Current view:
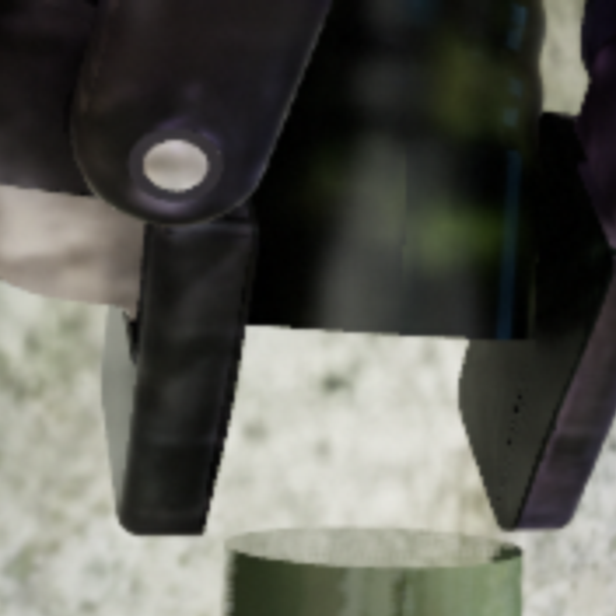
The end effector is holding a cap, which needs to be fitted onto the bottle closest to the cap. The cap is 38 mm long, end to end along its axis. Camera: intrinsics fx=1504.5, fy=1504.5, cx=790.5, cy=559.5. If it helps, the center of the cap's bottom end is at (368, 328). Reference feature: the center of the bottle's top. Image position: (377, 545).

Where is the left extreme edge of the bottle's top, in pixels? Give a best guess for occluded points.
(222, 540)
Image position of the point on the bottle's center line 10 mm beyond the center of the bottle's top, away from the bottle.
(380, 439)
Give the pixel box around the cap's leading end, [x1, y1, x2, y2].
[192, 317, 533, 340]
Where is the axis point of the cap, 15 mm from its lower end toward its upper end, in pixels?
(372, 163)
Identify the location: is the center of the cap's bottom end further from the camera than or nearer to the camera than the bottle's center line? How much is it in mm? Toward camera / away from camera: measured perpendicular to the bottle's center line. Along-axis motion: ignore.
Unclear from this view: somewhere between 7.0 mm nearer and 3.0 mm further. I'd look again from closer, or from another side.
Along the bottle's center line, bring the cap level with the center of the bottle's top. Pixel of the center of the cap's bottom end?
(361, 542)
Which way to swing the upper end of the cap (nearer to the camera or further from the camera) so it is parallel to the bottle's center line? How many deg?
1 degree further
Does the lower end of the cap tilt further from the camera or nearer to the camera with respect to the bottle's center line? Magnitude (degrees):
1 degree further
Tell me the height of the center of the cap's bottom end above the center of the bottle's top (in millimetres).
20.1
